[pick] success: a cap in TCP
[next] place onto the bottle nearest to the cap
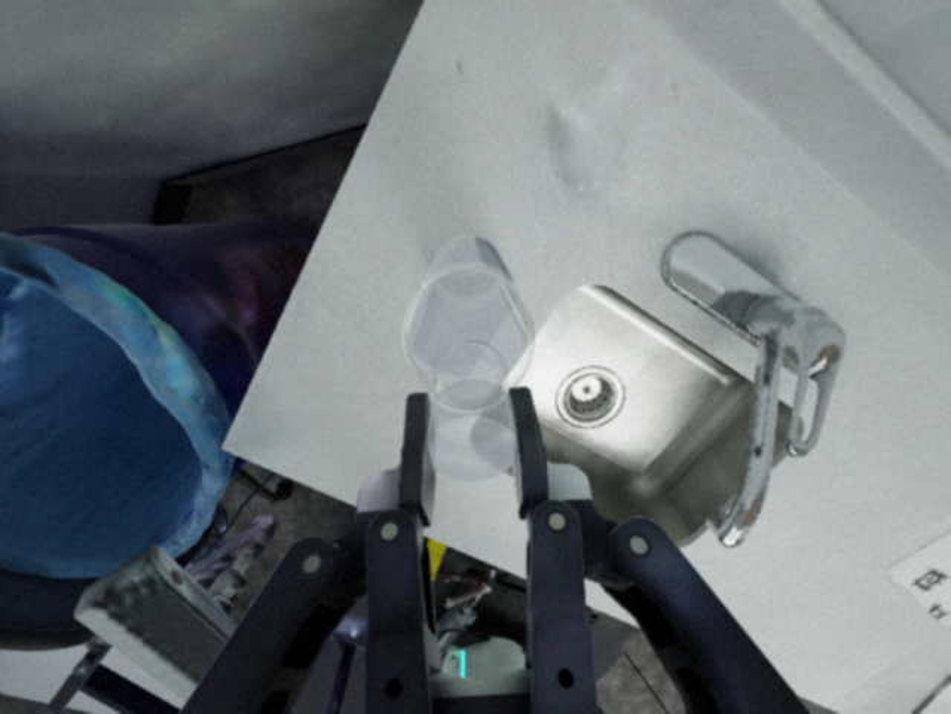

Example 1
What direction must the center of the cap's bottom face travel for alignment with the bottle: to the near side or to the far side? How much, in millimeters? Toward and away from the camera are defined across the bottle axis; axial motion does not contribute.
0.3 mm to the near side

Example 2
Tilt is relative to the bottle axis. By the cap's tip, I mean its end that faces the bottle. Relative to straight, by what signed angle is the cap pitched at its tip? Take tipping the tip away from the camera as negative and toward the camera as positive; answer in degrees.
+11°

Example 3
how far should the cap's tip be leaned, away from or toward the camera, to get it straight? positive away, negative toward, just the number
+11°
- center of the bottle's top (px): [469, 376]
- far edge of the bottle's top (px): [469, 411]
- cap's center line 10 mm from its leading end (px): [472, 433]
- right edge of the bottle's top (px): [508, 375]
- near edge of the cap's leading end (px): [470, 379]
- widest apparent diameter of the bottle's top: 79 px
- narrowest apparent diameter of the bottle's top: 71 px
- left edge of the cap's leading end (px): [428, 414]
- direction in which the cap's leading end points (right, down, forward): [-0.03, -0.54, 0.84]
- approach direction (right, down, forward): [-0.02, -0.38, 0.93]
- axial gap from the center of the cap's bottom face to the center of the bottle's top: 29.8 mm
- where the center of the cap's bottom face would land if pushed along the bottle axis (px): [470, 377]
